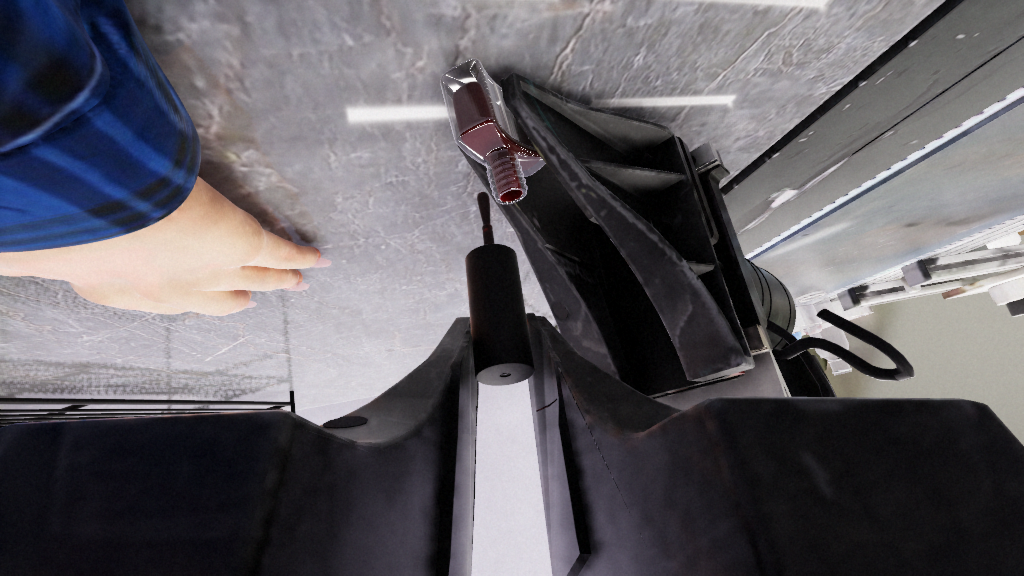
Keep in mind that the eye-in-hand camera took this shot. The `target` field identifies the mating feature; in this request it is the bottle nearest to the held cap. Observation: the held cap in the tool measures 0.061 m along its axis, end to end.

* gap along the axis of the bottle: 1.3 mm
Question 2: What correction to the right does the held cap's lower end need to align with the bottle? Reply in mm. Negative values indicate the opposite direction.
8.9
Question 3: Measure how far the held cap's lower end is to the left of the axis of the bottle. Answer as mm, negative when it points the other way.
8.9
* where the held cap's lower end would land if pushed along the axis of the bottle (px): [481, 191]
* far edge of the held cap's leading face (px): [483, 198]
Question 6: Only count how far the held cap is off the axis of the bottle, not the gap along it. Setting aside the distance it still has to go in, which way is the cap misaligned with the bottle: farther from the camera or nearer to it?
Nearer
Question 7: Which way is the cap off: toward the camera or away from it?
Toward the camera, 7.8 mm.
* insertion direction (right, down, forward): [-0.22, -0.93, 0.30]
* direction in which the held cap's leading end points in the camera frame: [-0.12, -0.85, 0.52]
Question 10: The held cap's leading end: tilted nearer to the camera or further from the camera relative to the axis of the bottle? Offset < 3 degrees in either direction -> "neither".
further
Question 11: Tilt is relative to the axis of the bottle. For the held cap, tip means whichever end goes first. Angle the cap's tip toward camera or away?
toward
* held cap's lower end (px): [482, 194]
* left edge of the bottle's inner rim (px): [500, 198]
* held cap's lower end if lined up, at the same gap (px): [512, 199]
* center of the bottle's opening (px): [511, 195]
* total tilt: 15 degrees
